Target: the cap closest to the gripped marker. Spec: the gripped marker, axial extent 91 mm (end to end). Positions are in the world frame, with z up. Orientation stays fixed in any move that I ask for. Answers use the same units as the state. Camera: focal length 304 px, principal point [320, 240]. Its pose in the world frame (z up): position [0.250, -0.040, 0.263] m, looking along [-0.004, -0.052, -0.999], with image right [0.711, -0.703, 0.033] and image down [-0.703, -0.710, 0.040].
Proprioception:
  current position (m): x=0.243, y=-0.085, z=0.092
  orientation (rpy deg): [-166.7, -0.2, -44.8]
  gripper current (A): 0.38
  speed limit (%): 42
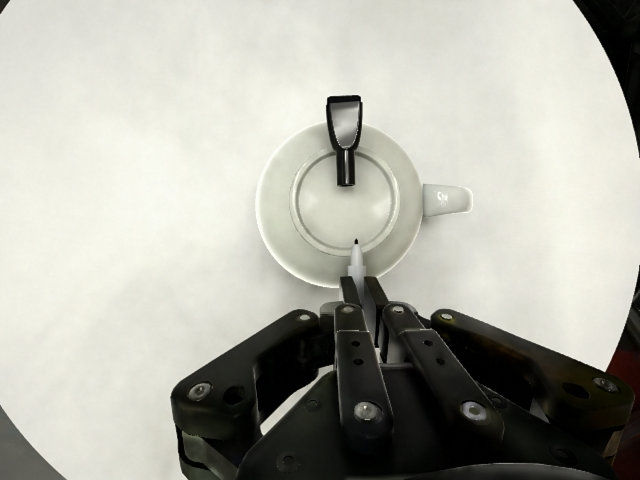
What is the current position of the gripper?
x=0.243, y=-0.085, z=0.092
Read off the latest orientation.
[-166.7, -0.2, -44.8]
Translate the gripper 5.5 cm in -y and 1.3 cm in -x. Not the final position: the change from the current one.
x=-0.013, y=-0.055, z=0.000
